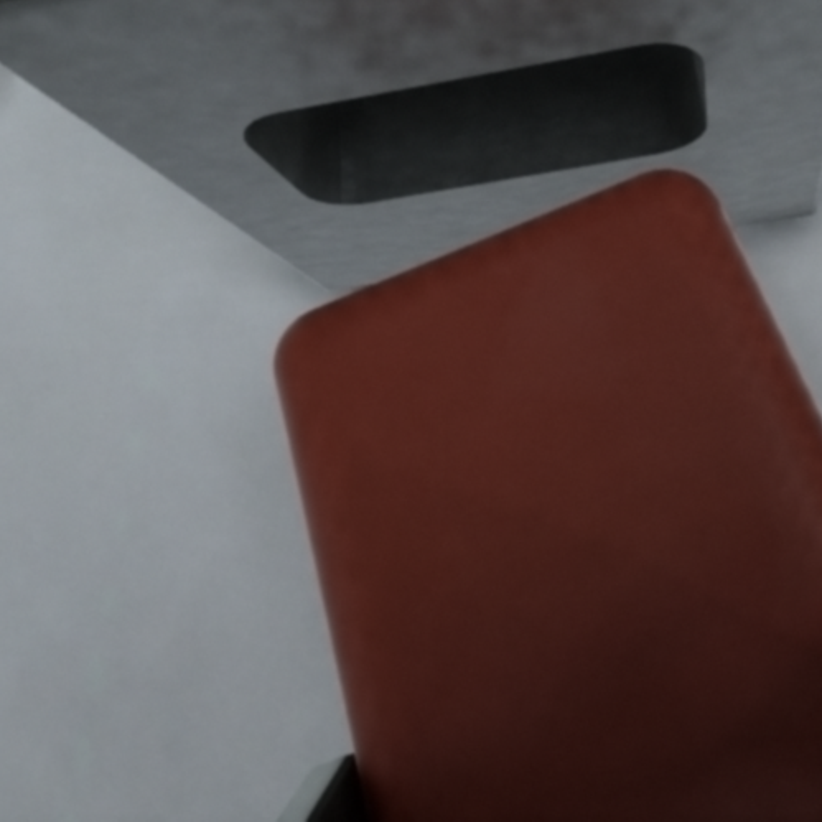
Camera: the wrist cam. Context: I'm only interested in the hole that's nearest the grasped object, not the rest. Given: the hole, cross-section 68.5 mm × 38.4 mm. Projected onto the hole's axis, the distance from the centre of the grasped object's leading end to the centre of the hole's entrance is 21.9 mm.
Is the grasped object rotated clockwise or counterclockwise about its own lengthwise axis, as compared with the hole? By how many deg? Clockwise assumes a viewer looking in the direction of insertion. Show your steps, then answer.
Across its leading end, its midline runs from (317, 342) to (680, 193)
Matched to the hole, that would run from (315, 341) to (681, 195)
So it's rolled about 1° counterclockwise
Final answer: 1° counterclockwise

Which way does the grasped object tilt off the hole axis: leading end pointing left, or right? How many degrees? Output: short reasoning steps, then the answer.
Leading end at (496, 269)
50 mm back along its center line: (617, 619)
If it were straight, that would be at (531, 639)
The difference has a component of 85.8 px right
At about 7.91 px/mm, that's 85.8 / 7.91 = 10.8 mm
Its tail end leans asin(10.8 / 50) = 12° that way, so its leading end points left
Final answer: 12° left

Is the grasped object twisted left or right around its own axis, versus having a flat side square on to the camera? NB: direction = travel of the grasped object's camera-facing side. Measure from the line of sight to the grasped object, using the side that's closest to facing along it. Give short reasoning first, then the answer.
Across its leading end, its midline runs from (317, 342) to (680, 193)
Square to the camera, that would run from (307, 335) to (681, 204)
So it's rolled about 8° left
Final answer: left

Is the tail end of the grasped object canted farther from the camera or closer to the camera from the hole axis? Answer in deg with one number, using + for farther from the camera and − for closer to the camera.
-7
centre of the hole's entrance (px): (484, 135)
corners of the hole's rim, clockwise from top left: (221, 122), (702, 33), (708, 145), (322, 211)
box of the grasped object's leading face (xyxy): [274, 151, 688, 366]
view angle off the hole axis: 65°
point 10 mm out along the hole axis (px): (490, 194)
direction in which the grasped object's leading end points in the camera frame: [-0.31, -0.83, 0.46]
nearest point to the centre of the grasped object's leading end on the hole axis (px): (497, 269)
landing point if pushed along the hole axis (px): (483, 135)
